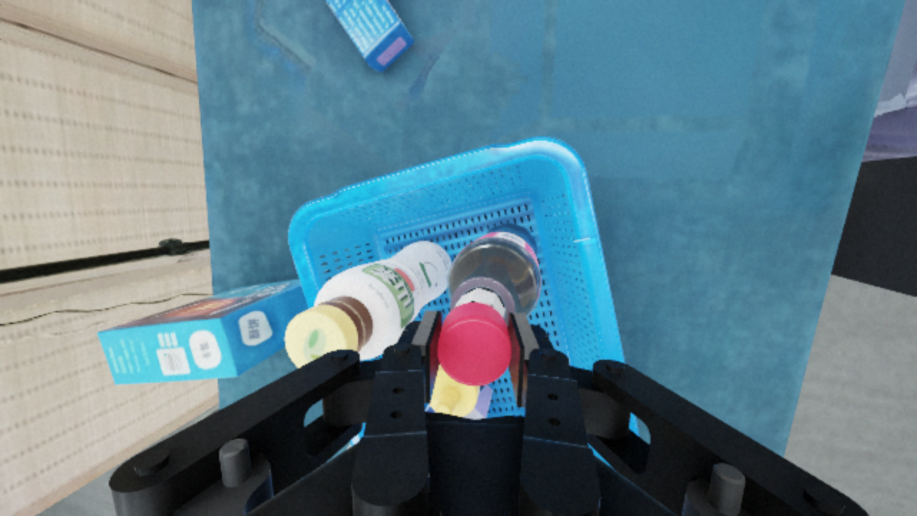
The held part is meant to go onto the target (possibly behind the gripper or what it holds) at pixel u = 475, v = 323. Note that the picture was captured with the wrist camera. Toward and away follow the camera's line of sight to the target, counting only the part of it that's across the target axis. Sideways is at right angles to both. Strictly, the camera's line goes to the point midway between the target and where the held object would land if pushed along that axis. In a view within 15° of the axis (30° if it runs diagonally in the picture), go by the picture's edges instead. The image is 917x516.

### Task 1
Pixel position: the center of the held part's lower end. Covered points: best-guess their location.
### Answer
[474, 334]
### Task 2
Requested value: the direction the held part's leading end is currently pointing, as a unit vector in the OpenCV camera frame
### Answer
[0.04, -0.17, 0.99]
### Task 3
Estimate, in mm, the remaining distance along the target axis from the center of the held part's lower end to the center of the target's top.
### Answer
4.5 mm
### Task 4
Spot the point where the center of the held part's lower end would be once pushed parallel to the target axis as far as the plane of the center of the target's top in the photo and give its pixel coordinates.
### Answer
[475, 330]
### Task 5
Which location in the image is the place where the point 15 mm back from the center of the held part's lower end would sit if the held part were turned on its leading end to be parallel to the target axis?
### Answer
[468, 347]
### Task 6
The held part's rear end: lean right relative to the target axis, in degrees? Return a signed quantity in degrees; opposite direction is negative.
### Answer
8
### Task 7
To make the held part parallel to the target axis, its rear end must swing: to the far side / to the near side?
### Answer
far side
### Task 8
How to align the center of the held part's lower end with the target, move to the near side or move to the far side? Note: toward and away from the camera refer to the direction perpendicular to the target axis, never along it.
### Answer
near side
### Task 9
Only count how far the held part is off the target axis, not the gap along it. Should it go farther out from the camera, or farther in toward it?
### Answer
Farther in toward the camera, 3.2 mm.
